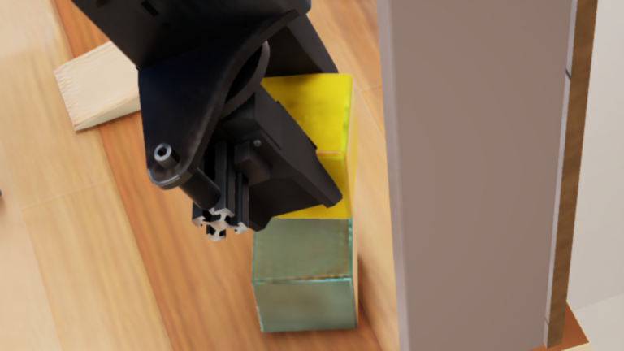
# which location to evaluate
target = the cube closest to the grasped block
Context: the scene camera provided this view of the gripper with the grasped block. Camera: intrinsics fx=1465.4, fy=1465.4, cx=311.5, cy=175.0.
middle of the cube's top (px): (302, 236)
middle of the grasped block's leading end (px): (304, 178)
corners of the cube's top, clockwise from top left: (253, 197), (352, 192), (353, 278), (250, 282)
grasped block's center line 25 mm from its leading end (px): (295, 121)
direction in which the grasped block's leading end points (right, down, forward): [0.08, 0.60, 0.79]
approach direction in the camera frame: [0.08, 0.60, 0.79]
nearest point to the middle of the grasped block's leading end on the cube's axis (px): (294, 187)
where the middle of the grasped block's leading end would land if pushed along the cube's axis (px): (311, 228)
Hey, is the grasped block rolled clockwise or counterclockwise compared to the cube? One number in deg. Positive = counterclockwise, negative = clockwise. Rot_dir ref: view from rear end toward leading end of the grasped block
-4
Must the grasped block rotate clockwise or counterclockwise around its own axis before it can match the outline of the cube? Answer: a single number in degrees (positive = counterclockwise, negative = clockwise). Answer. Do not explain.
4
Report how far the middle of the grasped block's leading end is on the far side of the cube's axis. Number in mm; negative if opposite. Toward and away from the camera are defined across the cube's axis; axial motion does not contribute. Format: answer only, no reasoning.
2.6
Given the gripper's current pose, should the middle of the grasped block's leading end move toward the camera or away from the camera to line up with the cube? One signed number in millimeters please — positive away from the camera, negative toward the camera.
-2.6
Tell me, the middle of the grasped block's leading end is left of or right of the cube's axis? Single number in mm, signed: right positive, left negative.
2.9
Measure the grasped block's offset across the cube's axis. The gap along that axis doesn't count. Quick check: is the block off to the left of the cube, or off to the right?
It's off to the right.
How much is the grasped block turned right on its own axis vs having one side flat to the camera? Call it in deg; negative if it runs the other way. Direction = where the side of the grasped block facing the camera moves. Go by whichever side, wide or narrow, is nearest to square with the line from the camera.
-11
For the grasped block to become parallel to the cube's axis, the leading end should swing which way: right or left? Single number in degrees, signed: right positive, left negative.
0
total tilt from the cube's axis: 0°
